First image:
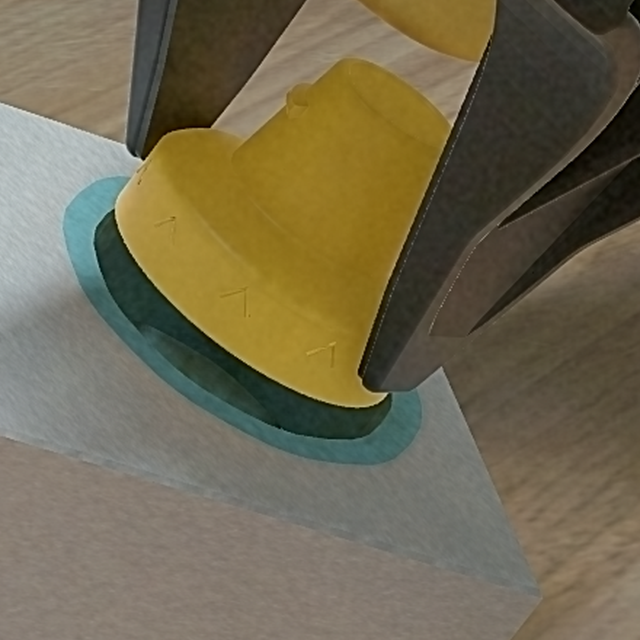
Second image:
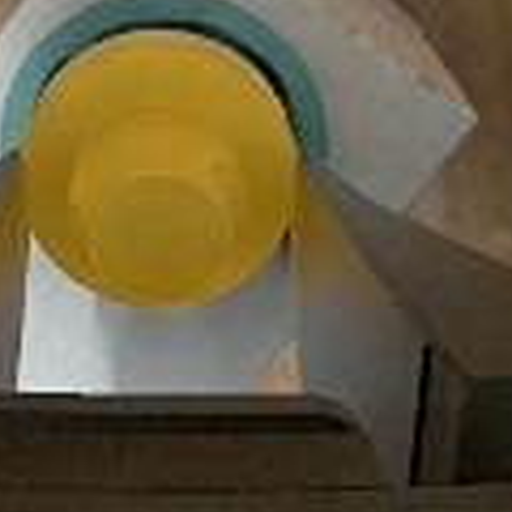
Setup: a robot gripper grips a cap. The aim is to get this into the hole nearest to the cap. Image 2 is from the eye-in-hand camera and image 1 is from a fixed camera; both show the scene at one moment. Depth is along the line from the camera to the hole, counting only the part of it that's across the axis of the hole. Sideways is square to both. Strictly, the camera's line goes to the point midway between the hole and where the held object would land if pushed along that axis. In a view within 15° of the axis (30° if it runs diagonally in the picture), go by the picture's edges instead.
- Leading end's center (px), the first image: (252, 295)
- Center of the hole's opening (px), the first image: (244, 318)
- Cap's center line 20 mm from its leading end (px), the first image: (348, 170)
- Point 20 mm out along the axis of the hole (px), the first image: (331, 196)
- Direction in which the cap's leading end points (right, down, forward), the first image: [-0.56, 0.74, 0.38]
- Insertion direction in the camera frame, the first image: [-0.50, 0.72, 0.48]
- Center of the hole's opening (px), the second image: (163, 149)
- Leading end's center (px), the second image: (158, 160)
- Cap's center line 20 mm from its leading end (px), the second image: (156, 209)
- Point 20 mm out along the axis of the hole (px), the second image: (163, 210)
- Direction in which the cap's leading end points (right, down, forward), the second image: [0.00, -0.33, 0.94]
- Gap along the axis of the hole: 3.2 mm
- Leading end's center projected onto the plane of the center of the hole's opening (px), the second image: (158, 151)
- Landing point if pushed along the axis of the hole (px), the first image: (238, 314)
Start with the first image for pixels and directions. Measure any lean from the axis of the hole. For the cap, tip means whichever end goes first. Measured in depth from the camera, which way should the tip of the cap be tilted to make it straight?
Away from the camera
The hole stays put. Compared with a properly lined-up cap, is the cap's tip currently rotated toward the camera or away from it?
The tip is rotated 6° toward the camera.
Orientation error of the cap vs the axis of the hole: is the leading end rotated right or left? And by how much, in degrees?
2 deg left
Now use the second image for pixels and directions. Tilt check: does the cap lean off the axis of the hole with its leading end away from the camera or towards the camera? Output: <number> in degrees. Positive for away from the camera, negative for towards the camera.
7
